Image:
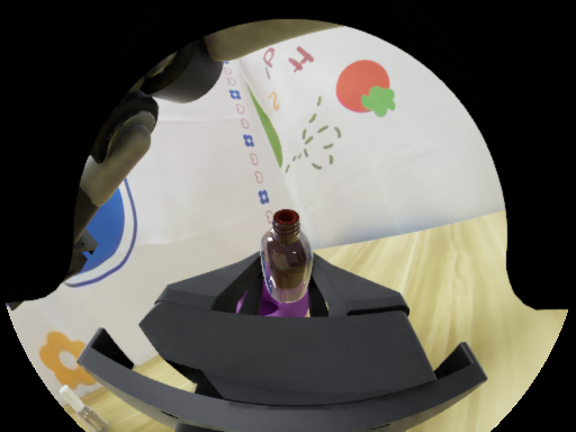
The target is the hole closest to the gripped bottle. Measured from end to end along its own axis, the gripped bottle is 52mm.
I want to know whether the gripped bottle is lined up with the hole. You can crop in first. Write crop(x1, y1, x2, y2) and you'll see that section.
crop(180, 190, 340, 350)
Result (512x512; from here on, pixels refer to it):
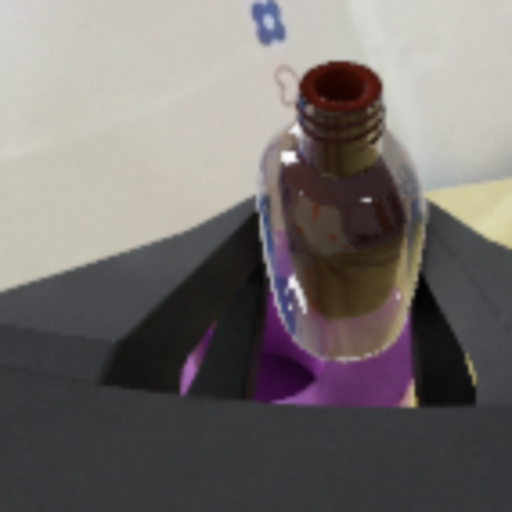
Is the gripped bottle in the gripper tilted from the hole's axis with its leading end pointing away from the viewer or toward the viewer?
Away
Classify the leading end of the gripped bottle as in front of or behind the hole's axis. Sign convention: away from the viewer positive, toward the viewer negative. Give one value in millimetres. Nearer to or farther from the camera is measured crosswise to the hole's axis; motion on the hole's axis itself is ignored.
-2
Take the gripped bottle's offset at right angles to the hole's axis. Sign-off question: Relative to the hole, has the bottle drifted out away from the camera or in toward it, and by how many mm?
In toward the camera, 2 mm
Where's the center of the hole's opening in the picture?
(256, 333)
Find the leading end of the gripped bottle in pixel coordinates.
(339, 295)
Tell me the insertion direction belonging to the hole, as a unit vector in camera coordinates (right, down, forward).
[-0.01, 0.87, 0.49]
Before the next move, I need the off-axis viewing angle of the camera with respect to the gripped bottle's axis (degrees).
33.9
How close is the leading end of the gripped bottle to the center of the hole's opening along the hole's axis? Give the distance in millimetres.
13 mm
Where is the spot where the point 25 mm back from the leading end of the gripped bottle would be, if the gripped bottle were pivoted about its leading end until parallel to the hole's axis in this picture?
(339, 199)
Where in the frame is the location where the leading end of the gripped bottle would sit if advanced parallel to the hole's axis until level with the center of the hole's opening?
(338, 336)
